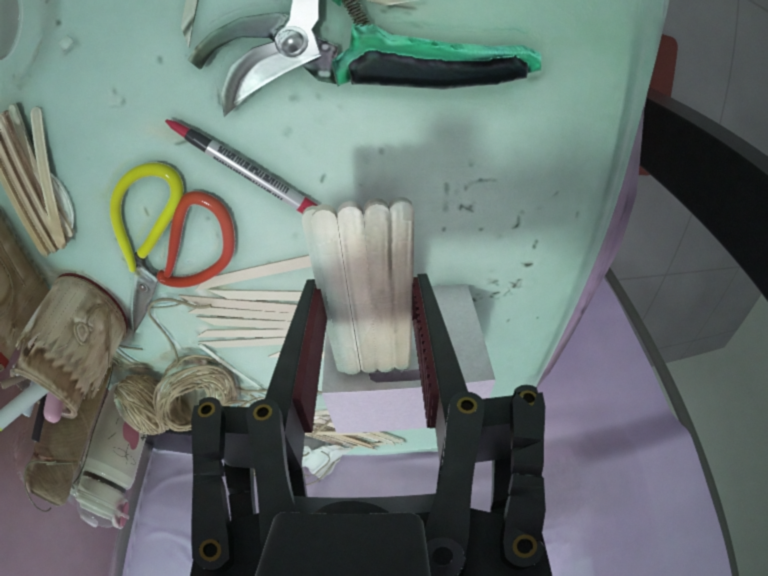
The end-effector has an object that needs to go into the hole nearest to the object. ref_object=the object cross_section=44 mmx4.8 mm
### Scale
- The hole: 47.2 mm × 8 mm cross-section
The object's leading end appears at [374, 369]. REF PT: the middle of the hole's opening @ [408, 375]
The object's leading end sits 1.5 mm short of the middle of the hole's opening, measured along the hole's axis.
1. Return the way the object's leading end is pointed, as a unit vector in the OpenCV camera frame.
[0.04, 0.71, 0.70]
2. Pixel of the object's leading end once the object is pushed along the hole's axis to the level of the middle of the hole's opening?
[374, 371]
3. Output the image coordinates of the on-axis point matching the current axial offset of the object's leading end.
[408, 374]
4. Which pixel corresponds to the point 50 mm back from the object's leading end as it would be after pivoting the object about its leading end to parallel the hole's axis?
[367, 314]
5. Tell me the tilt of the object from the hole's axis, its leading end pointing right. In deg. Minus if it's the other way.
0
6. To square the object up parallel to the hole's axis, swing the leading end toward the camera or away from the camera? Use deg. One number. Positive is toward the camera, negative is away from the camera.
+1
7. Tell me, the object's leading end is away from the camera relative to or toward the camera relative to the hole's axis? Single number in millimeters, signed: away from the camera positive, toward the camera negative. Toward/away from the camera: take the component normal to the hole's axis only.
+4
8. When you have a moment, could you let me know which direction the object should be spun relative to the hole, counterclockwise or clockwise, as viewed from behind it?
Clockwise
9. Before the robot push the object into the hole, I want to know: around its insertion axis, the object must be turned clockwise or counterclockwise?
Clockwise
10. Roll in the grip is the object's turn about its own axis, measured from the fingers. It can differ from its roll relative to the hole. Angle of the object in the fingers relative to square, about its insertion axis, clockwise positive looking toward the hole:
-3°
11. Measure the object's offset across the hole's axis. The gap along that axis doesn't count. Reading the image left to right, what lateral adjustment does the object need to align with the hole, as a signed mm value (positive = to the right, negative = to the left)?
+20 mm
